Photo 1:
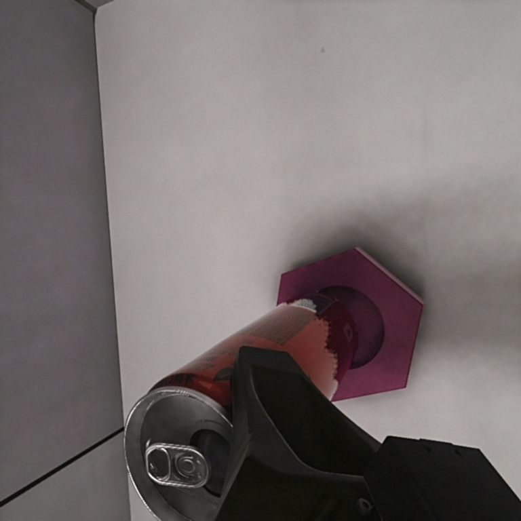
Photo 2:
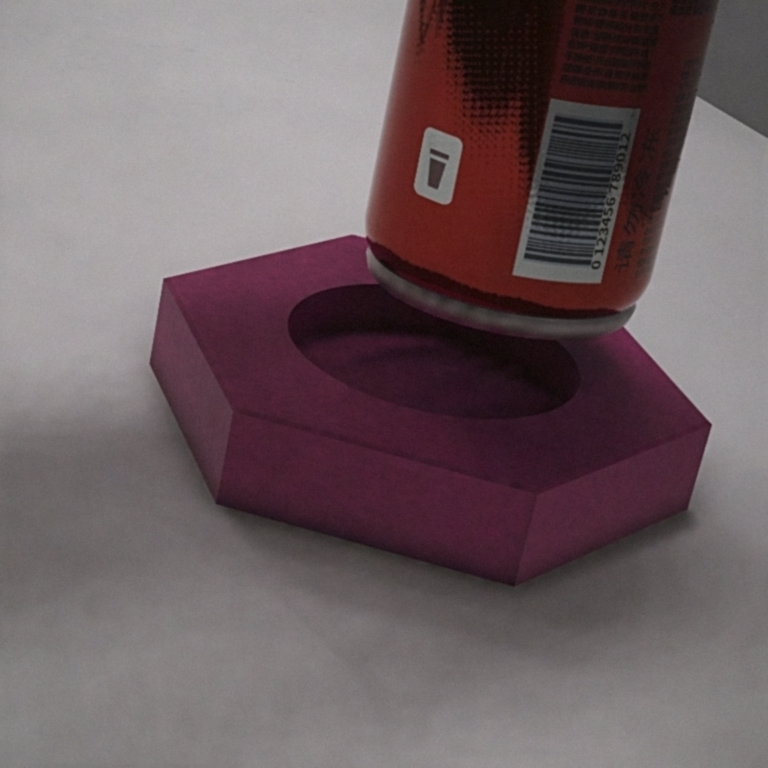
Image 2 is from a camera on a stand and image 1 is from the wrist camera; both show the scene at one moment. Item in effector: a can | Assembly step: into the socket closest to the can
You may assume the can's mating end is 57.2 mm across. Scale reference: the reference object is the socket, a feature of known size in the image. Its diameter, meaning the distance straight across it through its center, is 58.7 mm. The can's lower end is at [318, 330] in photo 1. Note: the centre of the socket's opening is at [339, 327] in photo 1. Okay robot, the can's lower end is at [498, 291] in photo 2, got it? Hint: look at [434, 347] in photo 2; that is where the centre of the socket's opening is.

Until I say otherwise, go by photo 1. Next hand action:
Swing the can's rear end 4° up in the image, pivoting on its leading end. Shift the can 12.0 mm right. Then slide it straight in.

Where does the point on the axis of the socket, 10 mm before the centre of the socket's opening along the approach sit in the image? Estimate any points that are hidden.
[336, 331]

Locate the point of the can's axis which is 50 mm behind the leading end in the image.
[292, 357]

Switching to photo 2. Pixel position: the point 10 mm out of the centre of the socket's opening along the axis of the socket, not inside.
[445, 301]

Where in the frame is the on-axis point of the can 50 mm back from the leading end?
[551, 43]

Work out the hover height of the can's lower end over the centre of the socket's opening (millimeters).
11.8 mm

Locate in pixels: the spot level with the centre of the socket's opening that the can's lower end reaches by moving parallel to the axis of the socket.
[485, 344]

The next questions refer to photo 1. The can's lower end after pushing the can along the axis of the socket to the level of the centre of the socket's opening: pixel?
[322, 326]
